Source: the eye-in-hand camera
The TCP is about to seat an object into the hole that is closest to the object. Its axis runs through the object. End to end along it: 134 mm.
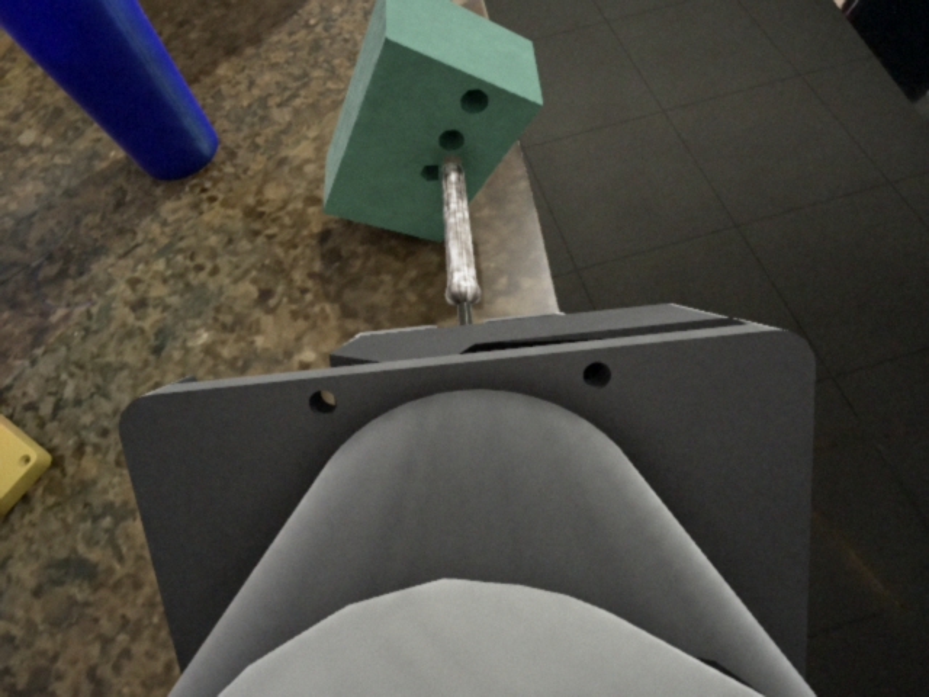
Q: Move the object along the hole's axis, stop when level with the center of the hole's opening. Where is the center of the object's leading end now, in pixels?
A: [450, 152]
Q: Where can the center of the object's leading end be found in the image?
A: [451, 160]
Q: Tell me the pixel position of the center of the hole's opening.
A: [451, 140]
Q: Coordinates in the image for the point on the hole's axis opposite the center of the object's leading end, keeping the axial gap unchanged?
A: [451, 147]
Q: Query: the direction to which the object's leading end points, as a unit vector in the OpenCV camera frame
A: [-0.08, -0.91, 0.40]
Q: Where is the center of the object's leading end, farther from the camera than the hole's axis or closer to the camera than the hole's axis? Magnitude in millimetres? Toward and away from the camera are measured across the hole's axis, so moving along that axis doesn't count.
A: farther, 6.9 mm
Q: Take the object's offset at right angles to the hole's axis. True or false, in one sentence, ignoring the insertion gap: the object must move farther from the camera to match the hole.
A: False, it must not move farther from the camera.
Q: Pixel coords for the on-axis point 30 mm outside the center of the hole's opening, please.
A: [455, 195]
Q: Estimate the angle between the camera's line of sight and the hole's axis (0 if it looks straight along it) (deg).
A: 43.2 degrees
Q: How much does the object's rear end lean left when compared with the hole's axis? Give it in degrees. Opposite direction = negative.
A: -1.0
